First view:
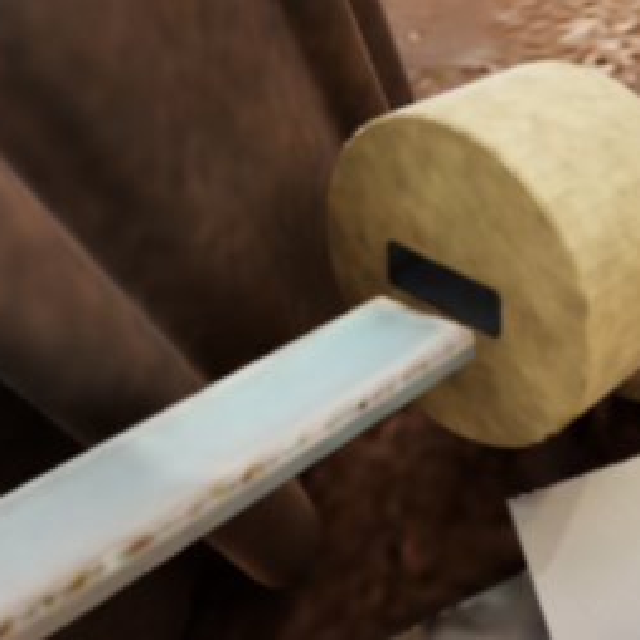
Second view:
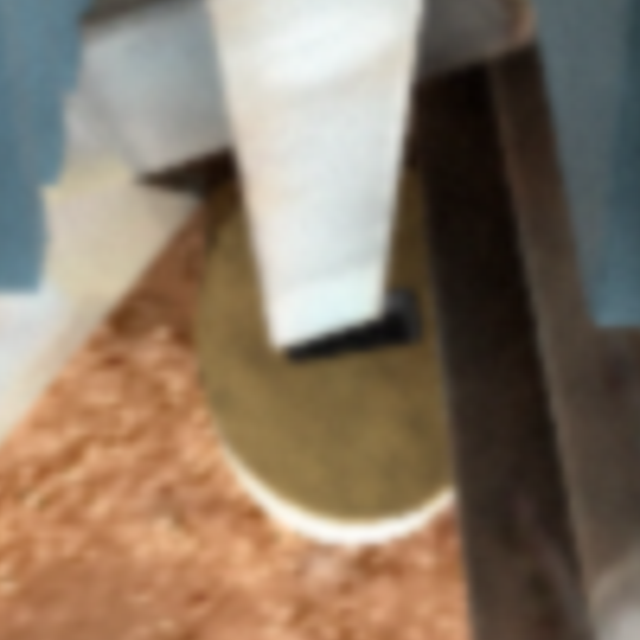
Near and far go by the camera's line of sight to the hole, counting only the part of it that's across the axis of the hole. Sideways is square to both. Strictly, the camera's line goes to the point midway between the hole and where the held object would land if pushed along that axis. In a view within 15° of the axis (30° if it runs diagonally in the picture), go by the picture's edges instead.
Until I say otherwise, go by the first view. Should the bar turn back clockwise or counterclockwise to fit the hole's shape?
clockwise

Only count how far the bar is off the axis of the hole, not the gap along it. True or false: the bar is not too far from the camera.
True

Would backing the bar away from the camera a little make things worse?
No

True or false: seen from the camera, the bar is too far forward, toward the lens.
True

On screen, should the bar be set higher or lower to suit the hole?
higher

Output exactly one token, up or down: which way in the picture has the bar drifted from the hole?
down

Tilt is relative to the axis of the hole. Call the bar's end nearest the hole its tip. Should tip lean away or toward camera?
toward

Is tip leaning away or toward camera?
away
